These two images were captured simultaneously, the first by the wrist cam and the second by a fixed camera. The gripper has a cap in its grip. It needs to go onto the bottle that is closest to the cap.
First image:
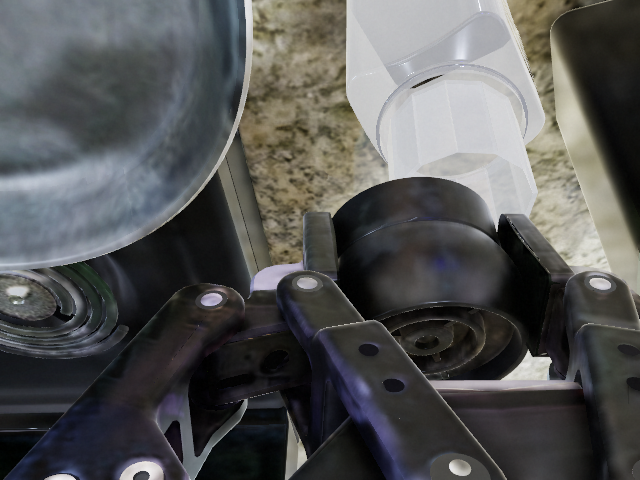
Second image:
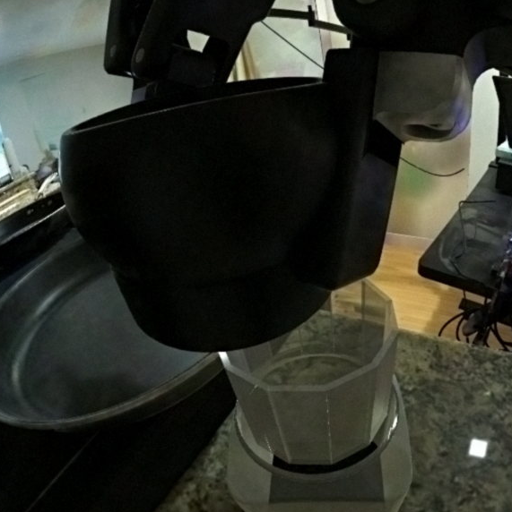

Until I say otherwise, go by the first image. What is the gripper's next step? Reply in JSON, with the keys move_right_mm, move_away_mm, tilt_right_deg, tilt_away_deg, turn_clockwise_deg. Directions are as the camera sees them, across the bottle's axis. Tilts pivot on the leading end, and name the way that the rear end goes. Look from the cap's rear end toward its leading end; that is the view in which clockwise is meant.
{"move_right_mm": 16.4, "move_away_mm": -0.3, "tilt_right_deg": -4, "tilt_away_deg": -2, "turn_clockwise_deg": 0}
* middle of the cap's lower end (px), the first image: (407,236)
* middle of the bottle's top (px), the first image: (462,203)
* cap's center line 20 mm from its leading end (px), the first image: (418,294)
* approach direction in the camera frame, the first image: [0.03, -0.74, 0.67]
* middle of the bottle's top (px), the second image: (304,317)
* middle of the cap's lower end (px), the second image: (230,272)
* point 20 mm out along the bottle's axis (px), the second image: (292,236)
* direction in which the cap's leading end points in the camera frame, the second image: [0.08, 0.77, 0.64]
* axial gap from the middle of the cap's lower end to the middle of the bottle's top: 10 mm
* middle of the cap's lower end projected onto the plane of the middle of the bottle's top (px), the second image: (240,307)
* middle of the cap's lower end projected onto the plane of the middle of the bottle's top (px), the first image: (405,211)
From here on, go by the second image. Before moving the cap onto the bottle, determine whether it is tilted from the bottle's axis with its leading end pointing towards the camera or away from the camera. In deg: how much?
4 deg away
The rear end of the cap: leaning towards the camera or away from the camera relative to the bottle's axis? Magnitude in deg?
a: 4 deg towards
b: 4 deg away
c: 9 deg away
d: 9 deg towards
a
